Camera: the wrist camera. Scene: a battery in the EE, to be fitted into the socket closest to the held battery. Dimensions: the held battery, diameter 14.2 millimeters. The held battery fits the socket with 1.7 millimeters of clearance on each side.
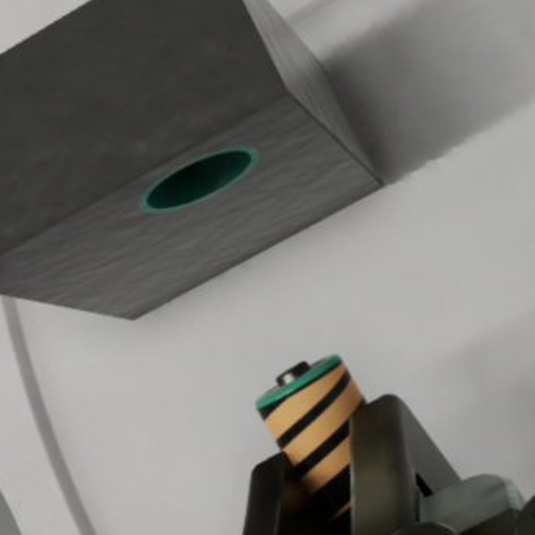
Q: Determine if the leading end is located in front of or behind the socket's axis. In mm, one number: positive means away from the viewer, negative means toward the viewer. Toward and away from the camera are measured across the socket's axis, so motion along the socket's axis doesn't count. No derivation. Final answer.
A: -4.7
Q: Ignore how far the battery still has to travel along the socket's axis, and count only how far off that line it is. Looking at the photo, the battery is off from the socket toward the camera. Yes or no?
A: Yes
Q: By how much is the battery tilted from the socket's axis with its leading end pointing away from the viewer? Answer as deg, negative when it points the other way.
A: -12
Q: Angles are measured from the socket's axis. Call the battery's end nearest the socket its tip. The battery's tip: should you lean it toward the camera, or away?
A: away
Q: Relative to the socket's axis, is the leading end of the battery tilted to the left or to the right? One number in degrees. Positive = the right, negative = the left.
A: -6
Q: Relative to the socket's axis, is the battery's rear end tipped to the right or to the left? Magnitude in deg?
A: Right, 6°
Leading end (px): (290, 369)
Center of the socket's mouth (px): (199, 180)
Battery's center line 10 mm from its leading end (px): (326, 429)
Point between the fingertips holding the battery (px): (362, 483)
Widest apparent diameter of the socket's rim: 114 px
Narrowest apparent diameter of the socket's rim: 35 px
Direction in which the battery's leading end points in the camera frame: [-0.51, -0.86, 0.08]
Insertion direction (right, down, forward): [-0.41, -0.87, 0.28]
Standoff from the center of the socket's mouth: 33.0 mm
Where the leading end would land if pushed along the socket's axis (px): (197, 170)
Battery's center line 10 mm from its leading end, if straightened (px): (320, 433)
